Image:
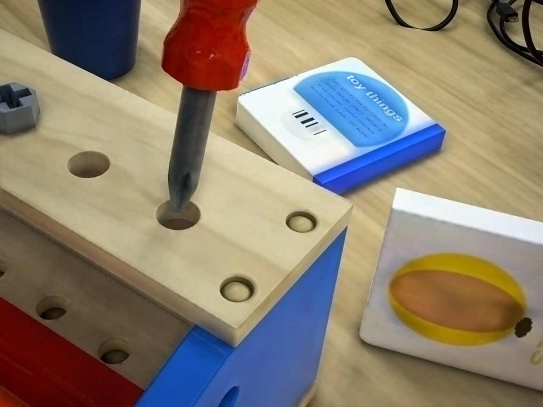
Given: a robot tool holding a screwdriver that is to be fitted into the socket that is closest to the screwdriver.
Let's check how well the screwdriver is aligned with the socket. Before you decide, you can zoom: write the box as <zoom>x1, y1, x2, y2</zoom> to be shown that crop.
<zoom>120, 130, 250, 260</zoom>
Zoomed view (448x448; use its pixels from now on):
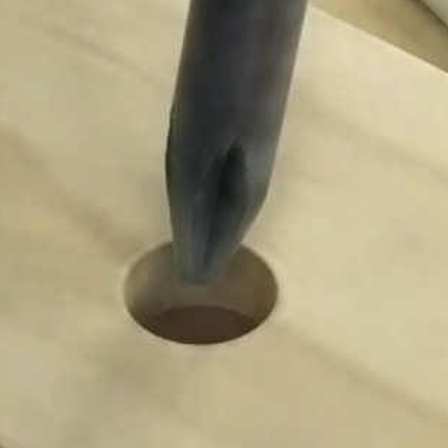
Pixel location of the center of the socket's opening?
[200, 289]
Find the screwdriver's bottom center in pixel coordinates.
[197, 275]
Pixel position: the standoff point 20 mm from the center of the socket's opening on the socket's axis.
[200, 131]
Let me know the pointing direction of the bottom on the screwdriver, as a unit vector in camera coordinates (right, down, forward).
[-0.22, 0.78, 0.59]
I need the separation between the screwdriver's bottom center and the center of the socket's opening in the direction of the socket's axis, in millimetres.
2.4 mm
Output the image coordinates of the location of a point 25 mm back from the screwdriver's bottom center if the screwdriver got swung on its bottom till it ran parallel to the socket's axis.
[196, 72]
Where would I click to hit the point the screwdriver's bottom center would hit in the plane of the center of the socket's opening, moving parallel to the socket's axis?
[197, 293]
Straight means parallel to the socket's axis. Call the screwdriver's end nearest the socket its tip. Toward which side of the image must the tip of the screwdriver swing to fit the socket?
Right
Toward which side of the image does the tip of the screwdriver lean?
Left
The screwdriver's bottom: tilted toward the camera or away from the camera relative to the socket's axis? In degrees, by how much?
toward, 5°
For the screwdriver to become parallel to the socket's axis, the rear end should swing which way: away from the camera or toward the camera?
toward
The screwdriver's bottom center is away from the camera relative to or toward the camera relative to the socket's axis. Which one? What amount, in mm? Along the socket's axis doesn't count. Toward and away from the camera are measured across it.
toward, 0.6 mm
